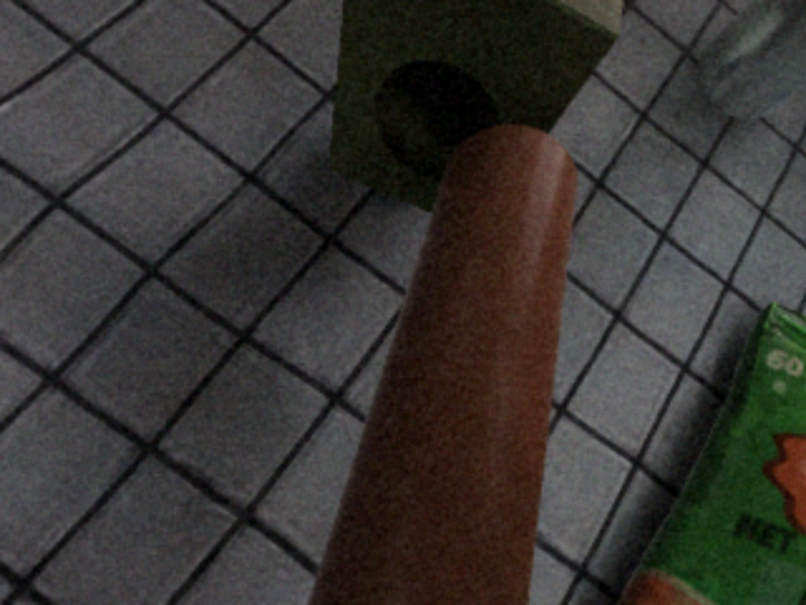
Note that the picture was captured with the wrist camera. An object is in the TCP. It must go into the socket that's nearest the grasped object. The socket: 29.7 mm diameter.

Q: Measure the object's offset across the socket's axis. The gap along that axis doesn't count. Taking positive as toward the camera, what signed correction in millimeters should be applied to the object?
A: -6 mm
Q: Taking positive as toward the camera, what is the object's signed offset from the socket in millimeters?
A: +6 mm
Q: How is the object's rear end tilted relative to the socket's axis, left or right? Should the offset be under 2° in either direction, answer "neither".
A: neither
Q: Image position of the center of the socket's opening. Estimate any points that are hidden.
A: (436, 128)
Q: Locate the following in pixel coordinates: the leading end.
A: (509, 181)
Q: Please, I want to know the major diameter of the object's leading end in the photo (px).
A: 131
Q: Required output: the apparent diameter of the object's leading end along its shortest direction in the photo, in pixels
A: 104
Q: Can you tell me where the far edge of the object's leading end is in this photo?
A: (490, 222)
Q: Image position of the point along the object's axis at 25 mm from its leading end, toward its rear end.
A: (486, 283)
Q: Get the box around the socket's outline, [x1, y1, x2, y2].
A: [374, 60, 500, 179]
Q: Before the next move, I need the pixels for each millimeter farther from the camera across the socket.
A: 3.8
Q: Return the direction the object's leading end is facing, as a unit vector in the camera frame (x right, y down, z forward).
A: [0.24, -0.88, 0.41]
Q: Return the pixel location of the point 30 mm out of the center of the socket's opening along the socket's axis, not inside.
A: (399, 228)
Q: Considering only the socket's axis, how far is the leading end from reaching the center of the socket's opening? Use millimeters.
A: 16 mm
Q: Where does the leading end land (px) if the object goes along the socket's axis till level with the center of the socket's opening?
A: (521, 129)
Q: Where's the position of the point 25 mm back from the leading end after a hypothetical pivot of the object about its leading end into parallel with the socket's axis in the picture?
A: (485, 283)
